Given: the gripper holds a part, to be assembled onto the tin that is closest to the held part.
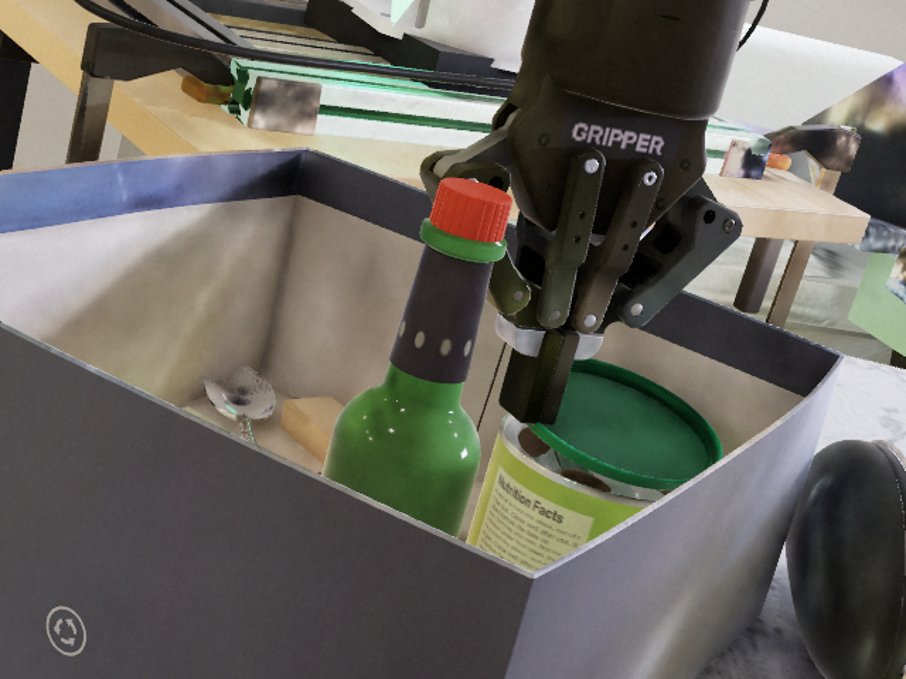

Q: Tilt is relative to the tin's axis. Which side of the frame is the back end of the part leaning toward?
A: Right

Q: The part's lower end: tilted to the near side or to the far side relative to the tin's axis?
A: far side

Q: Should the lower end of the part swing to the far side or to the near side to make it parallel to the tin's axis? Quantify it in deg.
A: near side, 7°
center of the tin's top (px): (606, 451)
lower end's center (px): (613, 427)
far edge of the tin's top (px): (617, 417)
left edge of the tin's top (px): (501, 418)
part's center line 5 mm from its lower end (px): (617, 416)
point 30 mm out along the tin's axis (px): (628, 382)
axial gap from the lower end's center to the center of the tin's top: 10.0 mm
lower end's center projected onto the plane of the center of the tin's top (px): (606, 450)
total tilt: 9°
